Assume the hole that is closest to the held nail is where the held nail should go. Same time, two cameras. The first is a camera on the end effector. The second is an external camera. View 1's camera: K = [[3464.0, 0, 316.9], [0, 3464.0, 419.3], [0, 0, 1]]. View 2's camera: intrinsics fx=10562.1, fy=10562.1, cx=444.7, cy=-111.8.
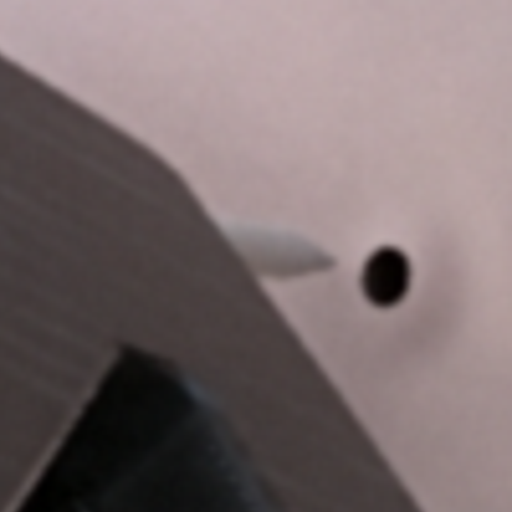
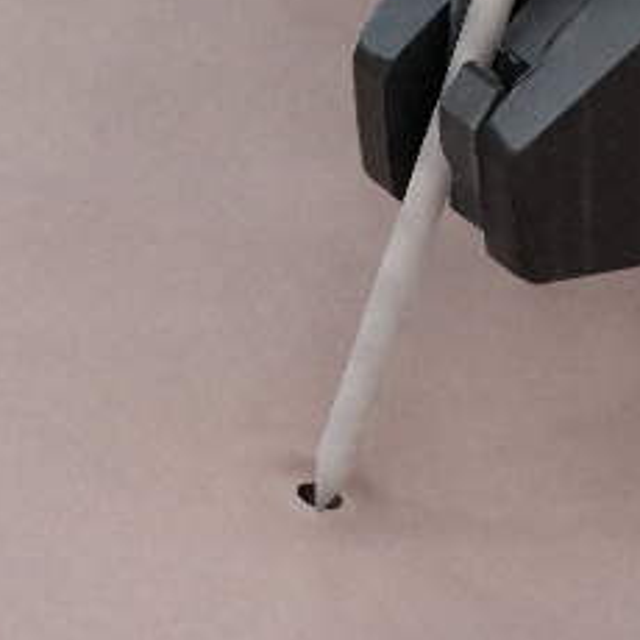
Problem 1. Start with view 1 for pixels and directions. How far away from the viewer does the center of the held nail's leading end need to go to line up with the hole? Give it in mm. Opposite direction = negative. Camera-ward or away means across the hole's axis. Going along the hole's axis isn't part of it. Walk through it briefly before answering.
View 1: leading end at (333, 262), hole at (386, 276)
View 2: leading end at (319, 511), hole at (319, 496)
Let g be the gap along the axis, d the offset away from view 1's camera, and s the offset downward in view 1
s ≈ -0.1 mm
In view 1 it looks 2.1 mm out along the axis: 0.6 g + 0.8 d = 2.1
In view 2 it looks -0.7 mm out along the axis: 0.87 g - 0.49 d + 0.08 s = -0.7
Solving: g = 0.5 mm, d = 2.3 mm
Final answer: -2.3
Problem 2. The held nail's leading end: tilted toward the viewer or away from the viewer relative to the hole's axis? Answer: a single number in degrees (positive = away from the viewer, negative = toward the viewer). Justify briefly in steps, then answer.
Leading end at (333, 262)
10 mm back along its center line: (163, 232)
If it were straight, that would be at (166, 231)
The difference has a component of 2.8 px away from the viewer
At about 21.13 px/mm, that's 2.8 / 21.13 = 0.1 mm
Its tail end leans asin(0.1 / 10) = 1° that way, so its leading end points toward the viewer
Final answer: -1
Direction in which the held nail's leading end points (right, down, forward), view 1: [0.62, 0.07, 0.78]
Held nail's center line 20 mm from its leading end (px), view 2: (431, 180)
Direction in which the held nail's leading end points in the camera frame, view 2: [-0.29, 0.85, 0.45]
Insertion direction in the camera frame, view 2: [-0.28, 0.85, 0.44]
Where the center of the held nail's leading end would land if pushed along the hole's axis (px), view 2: (316, 518)
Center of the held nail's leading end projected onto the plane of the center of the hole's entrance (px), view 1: (340, 264)
